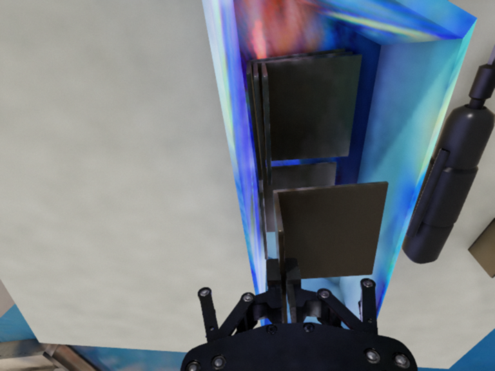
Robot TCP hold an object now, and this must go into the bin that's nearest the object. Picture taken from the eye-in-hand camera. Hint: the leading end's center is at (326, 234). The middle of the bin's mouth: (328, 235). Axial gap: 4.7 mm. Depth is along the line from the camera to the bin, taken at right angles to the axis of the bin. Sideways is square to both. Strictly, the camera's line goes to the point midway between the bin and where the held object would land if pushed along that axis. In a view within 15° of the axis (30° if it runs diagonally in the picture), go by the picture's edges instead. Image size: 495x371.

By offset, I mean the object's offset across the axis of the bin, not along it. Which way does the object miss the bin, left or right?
left
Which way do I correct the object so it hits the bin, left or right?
right
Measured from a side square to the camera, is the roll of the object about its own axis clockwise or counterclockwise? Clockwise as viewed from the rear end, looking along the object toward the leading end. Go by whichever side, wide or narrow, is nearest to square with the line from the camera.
Clockwise
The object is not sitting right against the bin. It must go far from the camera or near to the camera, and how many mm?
Far from the camera, by 6 mm.
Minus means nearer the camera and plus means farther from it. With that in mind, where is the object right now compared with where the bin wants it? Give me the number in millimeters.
-6 mm
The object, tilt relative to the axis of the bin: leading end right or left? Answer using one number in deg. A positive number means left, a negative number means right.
2
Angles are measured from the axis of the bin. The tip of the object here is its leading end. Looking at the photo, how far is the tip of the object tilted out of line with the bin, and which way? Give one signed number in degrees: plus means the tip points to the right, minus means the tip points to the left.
-2°
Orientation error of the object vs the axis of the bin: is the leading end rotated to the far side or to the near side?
Far side
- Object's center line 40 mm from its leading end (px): (342, 281)
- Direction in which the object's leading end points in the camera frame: [0.01, -0.51, 0.86]
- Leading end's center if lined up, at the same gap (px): (330, 240)
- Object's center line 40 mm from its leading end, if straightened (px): (341, 284)
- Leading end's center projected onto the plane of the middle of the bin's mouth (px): (324, 230)
